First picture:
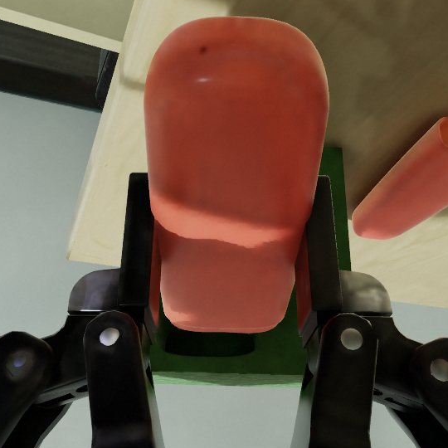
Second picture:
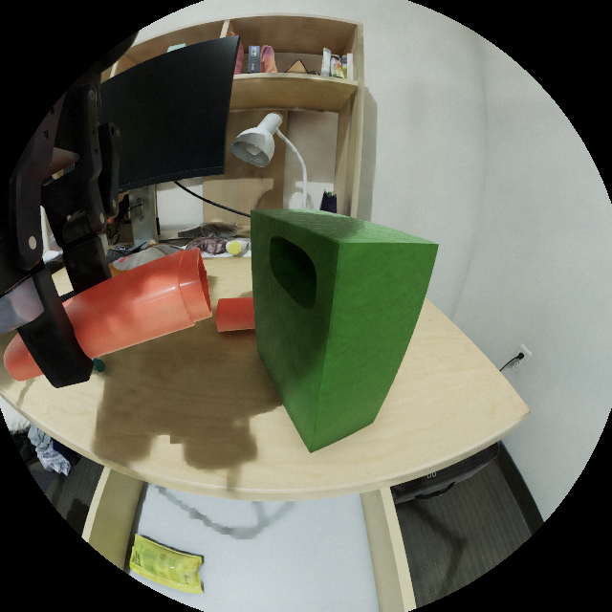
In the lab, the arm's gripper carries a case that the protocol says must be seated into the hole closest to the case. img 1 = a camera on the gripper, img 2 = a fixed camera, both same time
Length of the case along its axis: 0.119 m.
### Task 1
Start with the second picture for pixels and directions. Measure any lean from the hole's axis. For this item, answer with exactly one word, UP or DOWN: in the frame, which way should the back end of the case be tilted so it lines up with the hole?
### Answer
UP
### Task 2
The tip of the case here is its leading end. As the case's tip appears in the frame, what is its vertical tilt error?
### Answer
Tip tilted up
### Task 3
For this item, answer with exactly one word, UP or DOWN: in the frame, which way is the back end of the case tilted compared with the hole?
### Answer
DOWN
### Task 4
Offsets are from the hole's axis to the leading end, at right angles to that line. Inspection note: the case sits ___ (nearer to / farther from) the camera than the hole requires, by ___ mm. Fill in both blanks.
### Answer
Farther from, 7.1 mm
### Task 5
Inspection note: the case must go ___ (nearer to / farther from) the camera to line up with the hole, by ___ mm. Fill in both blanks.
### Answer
Nearer to, 7.1 mm
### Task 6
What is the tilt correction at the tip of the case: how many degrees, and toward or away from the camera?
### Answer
4° away from the camera
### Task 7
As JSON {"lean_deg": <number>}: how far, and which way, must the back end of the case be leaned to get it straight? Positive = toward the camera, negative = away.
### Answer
{"lean_deg": 4}
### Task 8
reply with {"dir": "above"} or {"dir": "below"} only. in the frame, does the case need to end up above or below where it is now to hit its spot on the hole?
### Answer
{"dir": "below"}
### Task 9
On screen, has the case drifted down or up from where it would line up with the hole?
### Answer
Up
